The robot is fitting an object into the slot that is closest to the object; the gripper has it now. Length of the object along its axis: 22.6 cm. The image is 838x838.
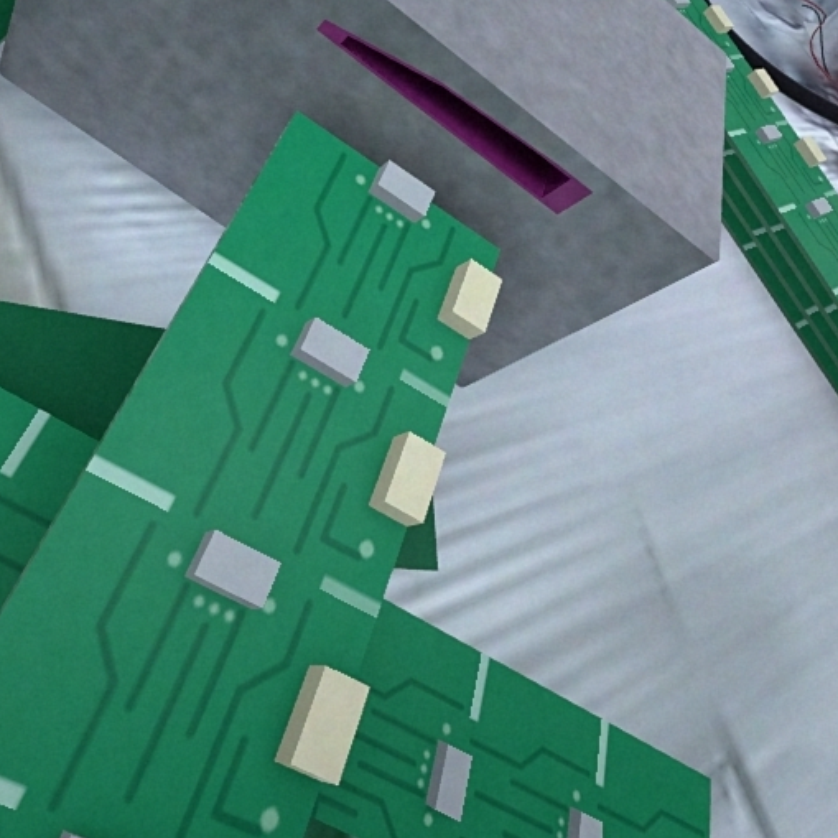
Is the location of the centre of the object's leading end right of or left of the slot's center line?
Left
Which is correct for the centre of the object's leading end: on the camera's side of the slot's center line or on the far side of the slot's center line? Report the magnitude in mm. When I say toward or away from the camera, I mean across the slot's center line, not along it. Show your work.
Leading end at (404, 180), slot at (457, 112)
Gap along the axis ≈ 7.8 mm
Pushed straight in, it lands at (422, 140)
Its miss has a component of 39.7 px away from the camera
Scale that way ≈ 6.29 px/mm
Offset = 39.7 / 6.29 = 6.3 mm
Answer: 6.3 mm to the far side
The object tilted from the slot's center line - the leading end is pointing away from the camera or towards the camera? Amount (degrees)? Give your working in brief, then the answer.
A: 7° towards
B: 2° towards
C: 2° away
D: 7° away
If it were straight, the object would be seen about 45° from end-on
It's seen about 52° from end-on
Its tail end leans 52 - 45 = 7° away from the camera, so its leading end points towards the camera
Answer: A
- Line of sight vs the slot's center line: 39°
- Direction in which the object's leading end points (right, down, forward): [0.35, -0.77, 0.53]
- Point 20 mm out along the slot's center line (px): (411, 225)
